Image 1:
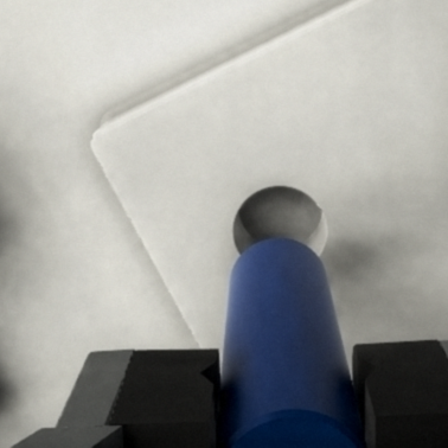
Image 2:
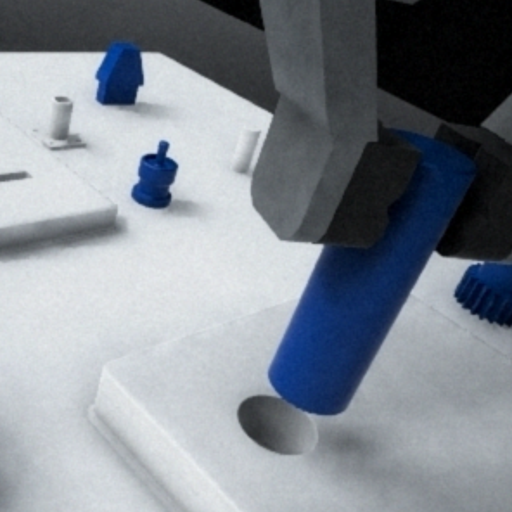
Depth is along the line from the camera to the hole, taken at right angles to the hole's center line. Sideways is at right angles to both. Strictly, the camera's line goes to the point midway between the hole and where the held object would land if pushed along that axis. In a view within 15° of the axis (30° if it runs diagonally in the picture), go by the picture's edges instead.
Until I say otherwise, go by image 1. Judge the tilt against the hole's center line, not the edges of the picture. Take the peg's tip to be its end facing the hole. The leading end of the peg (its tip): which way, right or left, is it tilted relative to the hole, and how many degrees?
Left, 2.1°

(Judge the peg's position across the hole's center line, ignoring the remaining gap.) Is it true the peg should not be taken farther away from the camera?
Yes

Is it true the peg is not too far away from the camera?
No

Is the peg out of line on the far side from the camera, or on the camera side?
On the far side from the camera, 3.9 mm.
